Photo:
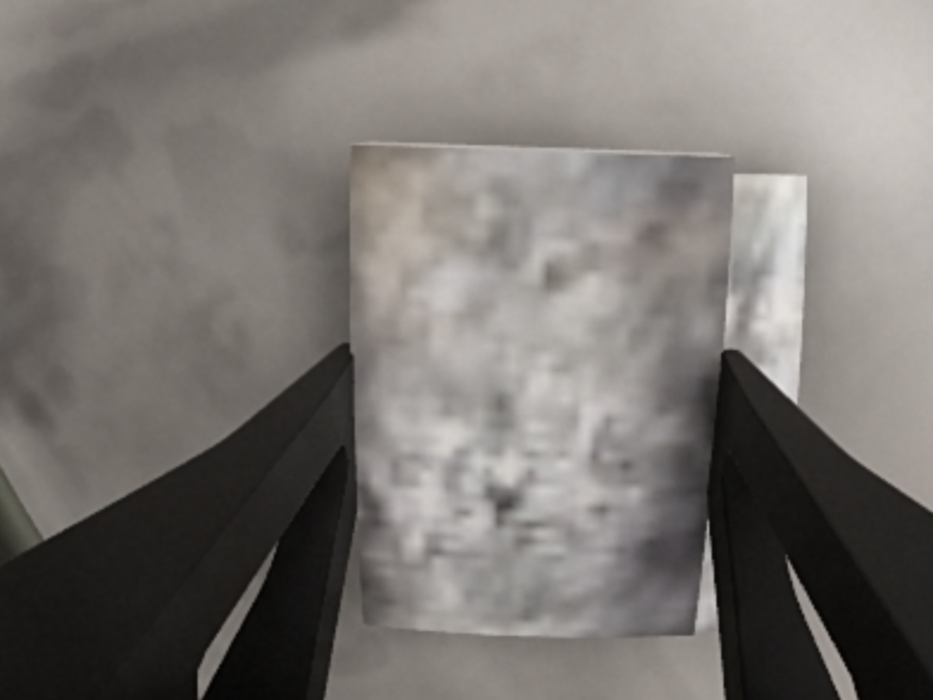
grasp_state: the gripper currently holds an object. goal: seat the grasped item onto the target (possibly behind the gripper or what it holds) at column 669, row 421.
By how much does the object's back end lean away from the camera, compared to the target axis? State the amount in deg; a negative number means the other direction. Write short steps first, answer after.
If it were straight, the object would be seen about 14° from end-on
It's seen about 19° from end-on
Its back end leans 19 - 14 = 5° away from the camera, so its leading end points toward the camera
So: 5
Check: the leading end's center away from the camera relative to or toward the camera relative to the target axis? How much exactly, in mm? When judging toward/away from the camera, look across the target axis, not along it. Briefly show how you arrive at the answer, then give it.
Leading end at (535, 391), target at (669, 421)
Gap along the axis ≈ 7.8 mm
Pushed straight on, it lands at (537, 379)
Its miss has a component of 68.3 px toward the camera
Scale that way ≈ 5.94 px/mm
Offset = 68.3 / 5.94 = 11.5 mm
So: Toward, 11.5 mm
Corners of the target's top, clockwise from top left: (541, 167), (808, 173), (776, 628), (531, 634)
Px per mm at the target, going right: 6.2
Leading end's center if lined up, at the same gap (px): (676, 435)
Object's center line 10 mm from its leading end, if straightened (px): (533, 408)
